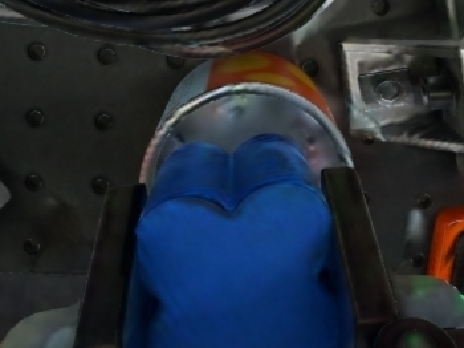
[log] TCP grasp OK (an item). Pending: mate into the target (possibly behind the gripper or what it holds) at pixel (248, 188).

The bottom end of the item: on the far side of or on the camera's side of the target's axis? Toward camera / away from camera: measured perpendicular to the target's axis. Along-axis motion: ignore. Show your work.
Leading end at [238, 212], target at [248, 188]
Gap along the axis ≈ 33.7 mm
Pushed straight in, it lands at [237, 161]
Its miss has a component of 27.9 px towards the camera
Scale that way ≈ 3.21 px/mm
Offset = 27.9 / 3.21 = 8.7 mm
Answer: Camera's side
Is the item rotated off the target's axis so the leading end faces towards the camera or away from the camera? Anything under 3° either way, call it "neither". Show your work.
If it were straight, the item would be seen about 25° from end-on
It's seen about 19° from end-on
Its rear end leans 25 - 19 = 6° towards the camera, so its leading end points away from the camera
Answer: Away
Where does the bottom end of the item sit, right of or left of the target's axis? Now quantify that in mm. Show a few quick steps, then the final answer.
Leading end at [238, 212], target at [248, 188]
Gap along the axis ≈ 33.7 mm
Pushed straight in, it lands at [237, 161]
Its miss has a component of 10.0 px left
Scale that way ≈ 3.38 px/mm
Offset = 10.0 / 3.38 = 3.0 mm
Answer: Left, 3.0 mm
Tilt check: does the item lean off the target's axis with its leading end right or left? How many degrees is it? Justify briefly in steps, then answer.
Leading end at [238, 212]
30 mm back along its center line: [239, 265]
If it were straight, that would be at [238, 281]
The difference has a component of 1.3 px right
At about 5.15 px/mm, that's 1.3 / 5.15 = 0.3 mm
Its rear end leans asin(0.3 / 30) = 1° that way, so its leading end points left
Answer: Left, 1°
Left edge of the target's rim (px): [150, 193]
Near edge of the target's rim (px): [245, 94]
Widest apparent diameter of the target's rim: 193 px
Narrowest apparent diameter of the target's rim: 182 px
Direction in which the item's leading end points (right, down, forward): [-0.08, -0.05, 1.00]
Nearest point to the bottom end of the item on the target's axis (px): [251, 245]
